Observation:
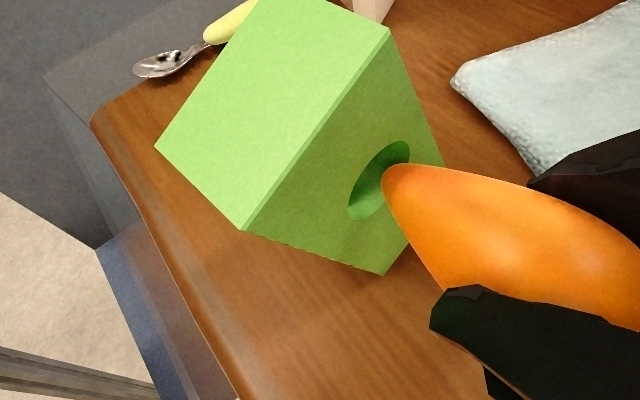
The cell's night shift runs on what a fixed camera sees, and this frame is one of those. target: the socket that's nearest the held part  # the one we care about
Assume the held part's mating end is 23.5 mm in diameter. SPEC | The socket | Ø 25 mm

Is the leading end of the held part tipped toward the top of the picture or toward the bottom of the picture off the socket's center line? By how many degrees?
1° up
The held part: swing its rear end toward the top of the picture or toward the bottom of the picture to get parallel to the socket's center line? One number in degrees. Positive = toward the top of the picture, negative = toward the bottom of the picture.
1
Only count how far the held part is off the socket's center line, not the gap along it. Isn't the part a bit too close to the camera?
Yes
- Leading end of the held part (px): (385, 172)
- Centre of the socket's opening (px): (380, 181)
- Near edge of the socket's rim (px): (362, 170)
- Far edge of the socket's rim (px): (394, 190)
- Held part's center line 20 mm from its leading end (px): (451, 219)
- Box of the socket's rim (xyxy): [347, 140, 409, 220]
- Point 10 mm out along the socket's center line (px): (409, 202)
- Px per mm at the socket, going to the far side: 1.5
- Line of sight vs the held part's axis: 67°
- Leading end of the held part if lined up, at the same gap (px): (387, 187)
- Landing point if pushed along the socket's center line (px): (376, 167)
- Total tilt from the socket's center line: 1°
